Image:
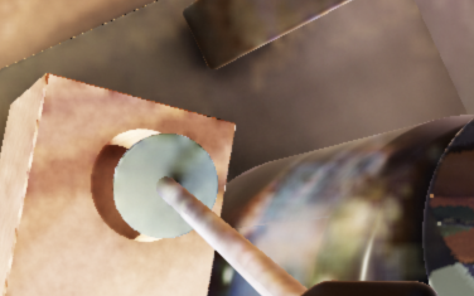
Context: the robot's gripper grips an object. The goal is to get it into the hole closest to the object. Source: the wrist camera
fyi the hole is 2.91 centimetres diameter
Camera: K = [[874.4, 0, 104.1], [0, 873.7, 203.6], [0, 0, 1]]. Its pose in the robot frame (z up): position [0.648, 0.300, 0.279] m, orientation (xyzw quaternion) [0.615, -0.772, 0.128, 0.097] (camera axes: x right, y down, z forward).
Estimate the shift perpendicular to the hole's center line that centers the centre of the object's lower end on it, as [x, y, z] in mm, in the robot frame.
[1.4, 0.0, 0.0]

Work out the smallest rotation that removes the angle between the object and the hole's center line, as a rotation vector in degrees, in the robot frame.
[14, 13, 0]

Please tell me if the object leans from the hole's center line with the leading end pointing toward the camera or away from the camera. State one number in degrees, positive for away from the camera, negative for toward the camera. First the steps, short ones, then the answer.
Leading end at (164,185)
50 mm back along its center line: (215,231)
If it were straight, that would be at (263,159)
The difference has a component of 58.4 px toward the camera
At about 4.77 px/mm, that's 58.4 / 4.77 = 12.2 mm
Its back end leans asin(12.2 / 50) = 14° that way, so its leading end points away from the camera
So: +14

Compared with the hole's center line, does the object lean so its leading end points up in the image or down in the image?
Up

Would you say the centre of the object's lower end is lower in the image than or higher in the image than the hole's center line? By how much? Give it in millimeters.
Lower, 1.4 mm

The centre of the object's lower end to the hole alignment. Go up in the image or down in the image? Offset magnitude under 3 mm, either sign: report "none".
none

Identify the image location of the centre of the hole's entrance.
(144,185)

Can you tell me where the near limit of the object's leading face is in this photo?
(112,196)

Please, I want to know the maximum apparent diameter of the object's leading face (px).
107 px

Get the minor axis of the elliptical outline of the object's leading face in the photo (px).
102 px

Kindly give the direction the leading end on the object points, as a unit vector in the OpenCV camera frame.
[-0.12, -0.19, 0.97]

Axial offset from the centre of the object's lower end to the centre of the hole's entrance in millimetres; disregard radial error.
13.1 mm

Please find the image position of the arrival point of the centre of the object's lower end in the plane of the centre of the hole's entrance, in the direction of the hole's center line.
(145,190)
